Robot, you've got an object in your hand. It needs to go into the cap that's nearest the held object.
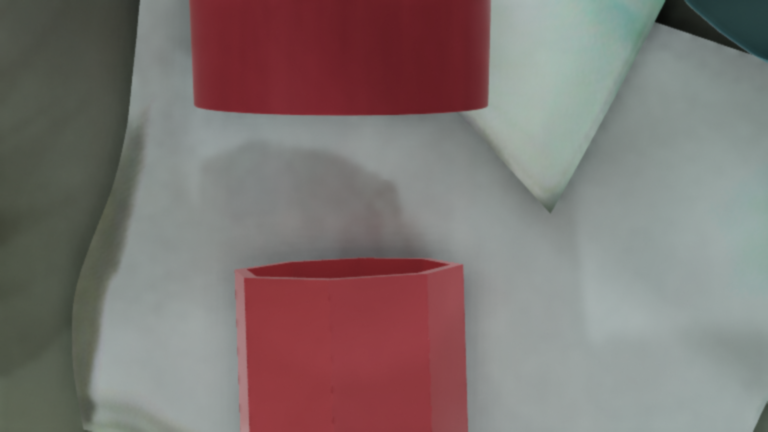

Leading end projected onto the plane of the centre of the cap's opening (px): (345, 104)
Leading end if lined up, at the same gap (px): (344, 266)
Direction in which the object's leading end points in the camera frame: [-0.03, -1.00, -0.02]
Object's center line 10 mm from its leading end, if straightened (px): (348, 342)
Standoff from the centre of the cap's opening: 19.9 mm
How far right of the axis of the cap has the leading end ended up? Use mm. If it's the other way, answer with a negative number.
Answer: 0.3
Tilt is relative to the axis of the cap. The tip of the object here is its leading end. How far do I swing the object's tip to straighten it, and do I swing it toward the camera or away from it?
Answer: 12°, toward the camera
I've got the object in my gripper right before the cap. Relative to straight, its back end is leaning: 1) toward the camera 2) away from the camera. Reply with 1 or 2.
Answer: 1
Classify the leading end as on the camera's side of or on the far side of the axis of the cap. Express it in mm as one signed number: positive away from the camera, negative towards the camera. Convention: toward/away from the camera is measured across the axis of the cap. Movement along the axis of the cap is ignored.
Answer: -0.1
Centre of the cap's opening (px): (343, 104)
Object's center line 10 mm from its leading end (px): (349, 347)
